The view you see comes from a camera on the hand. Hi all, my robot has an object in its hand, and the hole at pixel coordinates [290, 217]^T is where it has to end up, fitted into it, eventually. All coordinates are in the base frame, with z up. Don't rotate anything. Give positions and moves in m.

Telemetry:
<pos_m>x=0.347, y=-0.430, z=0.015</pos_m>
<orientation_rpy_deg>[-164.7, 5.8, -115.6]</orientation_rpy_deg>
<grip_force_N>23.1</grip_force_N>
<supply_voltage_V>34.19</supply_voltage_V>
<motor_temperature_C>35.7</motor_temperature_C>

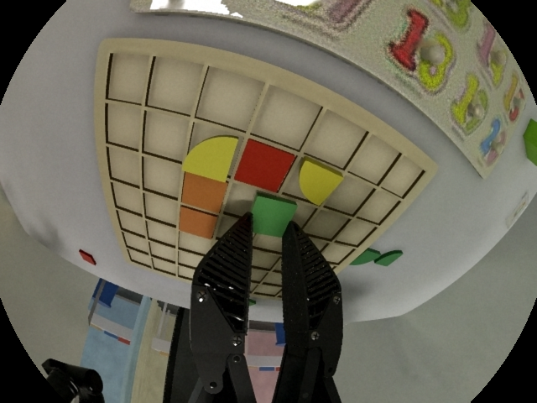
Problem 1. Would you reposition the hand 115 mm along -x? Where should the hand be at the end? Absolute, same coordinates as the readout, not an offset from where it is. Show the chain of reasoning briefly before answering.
Now at x=0.347, y=-0.430, z=0.015
Move by x=-0.115, y=0.000, z=0.000
x: 0.347 - 0.115 = 0.232
y: -0.430 + 0.000 = -0.430
z: 0.015 + 0.000 = 0.015
=> x=0.232, y=-0.430, z=0.015

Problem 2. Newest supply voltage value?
34.19 V
